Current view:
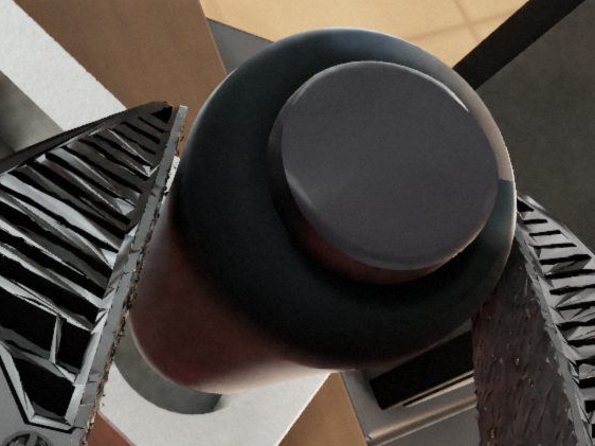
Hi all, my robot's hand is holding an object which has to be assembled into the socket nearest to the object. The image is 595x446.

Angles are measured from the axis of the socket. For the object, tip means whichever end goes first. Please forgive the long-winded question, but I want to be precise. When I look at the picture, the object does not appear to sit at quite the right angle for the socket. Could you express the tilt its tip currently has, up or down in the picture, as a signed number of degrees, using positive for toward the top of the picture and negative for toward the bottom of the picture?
+8°

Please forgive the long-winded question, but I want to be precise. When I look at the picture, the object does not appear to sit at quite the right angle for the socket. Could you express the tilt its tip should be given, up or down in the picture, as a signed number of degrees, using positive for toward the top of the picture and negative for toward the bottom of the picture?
-8°

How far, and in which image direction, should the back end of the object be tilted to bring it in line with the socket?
9° to the right
